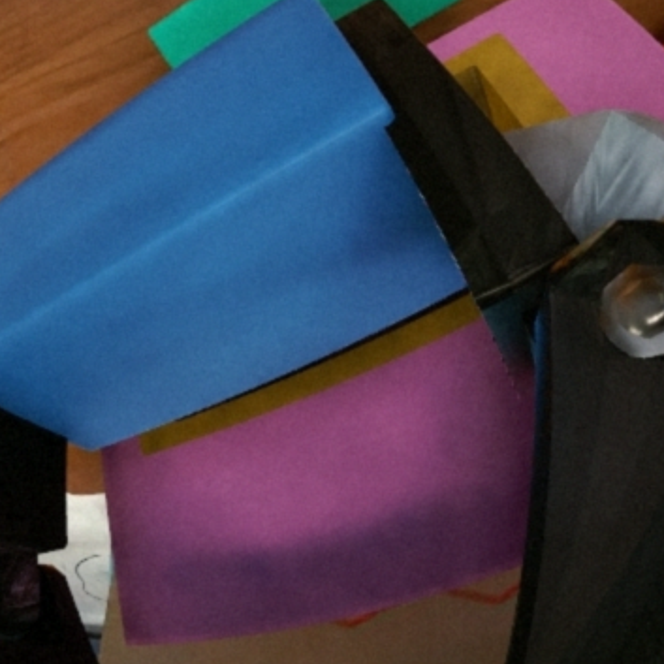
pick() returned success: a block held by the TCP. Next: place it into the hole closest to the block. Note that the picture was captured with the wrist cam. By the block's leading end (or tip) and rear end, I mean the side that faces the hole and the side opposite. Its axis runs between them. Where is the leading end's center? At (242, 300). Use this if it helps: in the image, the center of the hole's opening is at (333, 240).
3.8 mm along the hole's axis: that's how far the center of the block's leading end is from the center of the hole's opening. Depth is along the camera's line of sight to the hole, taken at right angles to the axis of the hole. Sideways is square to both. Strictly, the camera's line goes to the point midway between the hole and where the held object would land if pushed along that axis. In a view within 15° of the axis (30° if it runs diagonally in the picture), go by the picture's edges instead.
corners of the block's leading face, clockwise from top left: (95, 306), (396, 135), (478, 283), (90, 453)
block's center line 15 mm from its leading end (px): (177, 244)
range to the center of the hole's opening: 8.0 cm
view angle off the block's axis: 45°
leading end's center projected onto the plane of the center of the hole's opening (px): (255, 309)
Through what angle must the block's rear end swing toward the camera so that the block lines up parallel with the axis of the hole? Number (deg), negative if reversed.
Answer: 7
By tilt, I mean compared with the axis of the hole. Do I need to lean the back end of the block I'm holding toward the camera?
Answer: Yes.
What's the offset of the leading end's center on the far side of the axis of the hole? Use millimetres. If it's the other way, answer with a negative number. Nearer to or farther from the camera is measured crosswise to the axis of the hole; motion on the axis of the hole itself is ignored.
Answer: 2.8
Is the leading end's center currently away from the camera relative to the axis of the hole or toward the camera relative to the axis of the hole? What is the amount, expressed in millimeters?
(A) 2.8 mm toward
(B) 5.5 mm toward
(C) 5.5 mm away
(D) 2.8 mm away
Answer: D
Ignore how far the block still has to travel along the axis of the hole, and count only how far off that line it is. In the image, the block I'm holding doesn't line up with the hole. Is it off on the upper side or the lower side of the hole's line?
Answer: lower
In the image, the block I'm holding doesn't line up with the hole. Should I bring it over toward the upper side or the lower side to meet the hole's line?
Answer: upper
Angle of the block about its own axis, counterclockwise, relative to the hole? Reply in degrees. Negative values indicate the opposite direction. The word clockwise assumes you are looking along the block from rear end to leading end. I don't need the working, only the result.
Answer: 1
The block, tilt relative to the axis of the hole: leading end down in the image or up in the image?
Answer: down
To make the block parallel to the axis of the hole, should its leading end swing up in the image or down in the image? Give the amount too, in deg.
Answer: up, 4°
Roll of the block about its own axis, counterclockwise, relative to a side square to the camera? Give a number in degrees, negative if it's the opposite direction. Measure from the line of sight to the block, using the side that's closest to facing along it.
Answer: -30
